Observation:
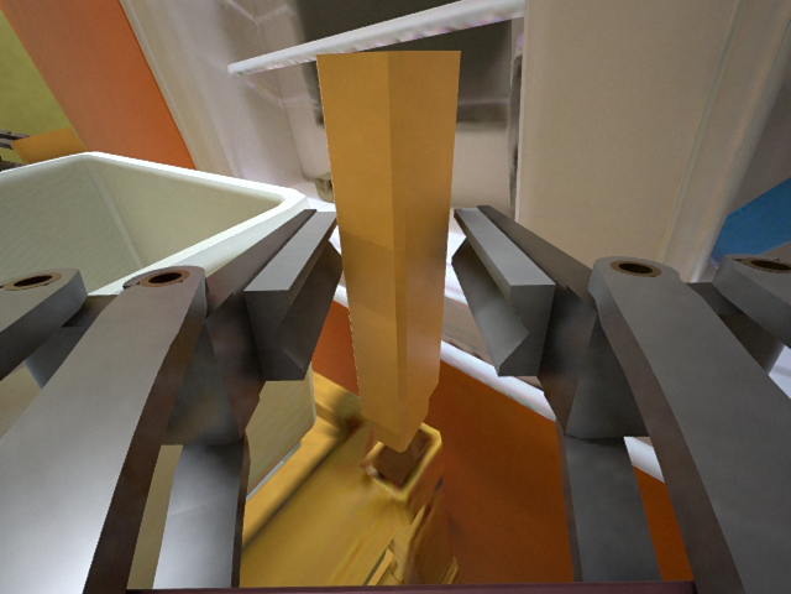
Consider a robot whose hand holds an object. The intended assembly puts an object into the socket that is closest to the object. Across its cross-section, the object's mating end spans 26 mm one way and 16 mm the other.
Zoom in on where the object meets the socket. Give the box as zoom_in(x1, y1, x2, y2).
zoom_in(280, 240, 550, 510)
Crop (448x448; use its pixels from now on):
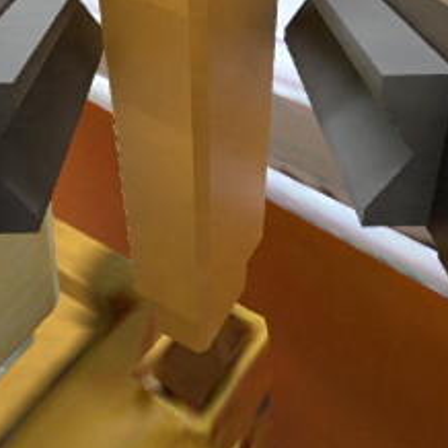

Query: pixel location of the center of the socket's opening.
[199, 349]

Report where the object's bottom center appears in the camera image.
[201, 304]

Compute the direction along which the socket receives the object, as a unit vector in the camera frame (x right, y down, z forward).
[0.15, 0.82, 0.55]

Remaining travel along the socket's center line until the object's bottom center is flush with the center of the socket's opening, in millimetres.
12.2 mm

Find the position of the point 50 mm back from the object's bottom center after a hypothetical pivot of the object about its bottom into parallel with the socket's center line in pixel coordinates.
[172, 171]

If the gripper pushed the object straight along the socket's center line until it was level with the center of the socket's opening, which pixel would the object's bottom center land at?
[207, 330]

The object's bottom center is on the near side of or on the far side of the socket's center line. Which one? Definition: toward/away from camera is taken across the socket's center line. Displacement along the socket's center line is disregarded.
far side

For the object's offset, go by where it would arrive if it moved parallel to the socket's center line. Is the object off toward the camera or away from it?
away

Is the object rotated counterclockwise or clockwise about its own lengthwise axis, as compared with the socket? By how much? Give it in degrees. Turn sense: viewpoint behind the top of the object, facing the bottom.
counterclockwise, 7°

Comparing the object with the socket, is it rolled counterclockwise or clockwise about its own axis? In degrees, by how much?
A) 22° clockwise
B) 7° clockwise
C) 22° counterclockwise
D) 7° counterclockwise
D

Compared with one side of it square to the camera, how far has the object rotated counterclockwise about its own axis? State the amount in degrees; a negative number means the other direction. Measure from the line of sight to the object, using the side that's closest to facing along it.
-31

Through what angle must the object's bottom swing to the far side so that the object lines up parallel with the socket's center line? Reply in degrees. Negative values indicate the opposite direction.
-2

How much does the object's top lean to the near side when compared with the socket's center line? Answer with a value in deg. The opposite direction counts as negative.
2

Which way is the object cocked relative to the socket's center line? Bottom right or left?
left

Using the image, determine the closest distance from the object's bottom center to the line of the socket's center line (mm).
6.3 mm
